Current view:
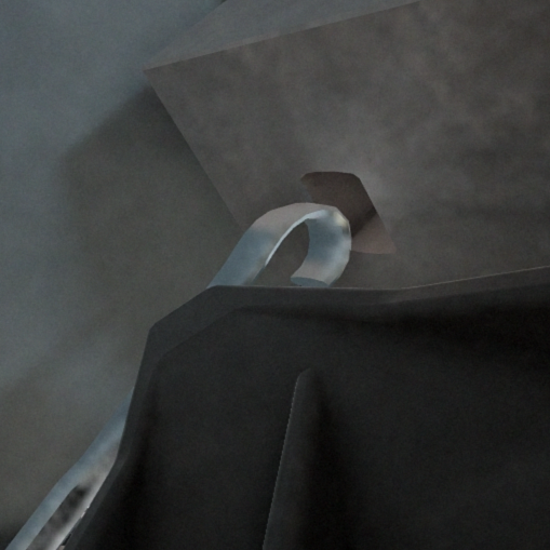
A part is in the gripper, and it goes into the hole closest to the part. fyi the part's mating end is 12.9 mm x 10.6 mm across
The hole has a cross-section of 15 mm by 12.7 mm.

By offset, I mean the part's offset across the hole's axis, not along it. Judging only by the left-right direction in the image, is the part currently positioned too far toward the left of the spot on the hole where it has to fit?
Yes

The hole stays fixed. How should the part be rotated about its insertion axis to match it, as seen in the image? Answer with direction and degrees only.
clockwise 7.0 degrees

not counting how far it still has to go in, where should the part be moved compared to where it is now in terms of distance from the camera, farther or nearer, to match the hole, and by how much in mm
nearer, 3.0 mm

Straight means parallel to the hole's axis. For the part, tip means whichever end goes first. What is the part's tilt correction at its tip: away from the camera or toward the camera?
The tip needs 8.5° away from the camera.

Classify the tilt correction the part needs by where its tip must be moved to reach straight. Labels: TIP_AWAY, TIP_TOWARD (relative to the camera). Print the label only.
TIP_AWAY

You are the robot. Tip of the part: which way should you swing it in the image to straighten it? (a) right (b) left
a

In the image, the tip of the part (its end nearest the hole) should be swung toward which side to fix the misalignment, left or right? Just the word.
right

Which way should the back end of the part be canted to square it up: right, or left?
It should be canted left.
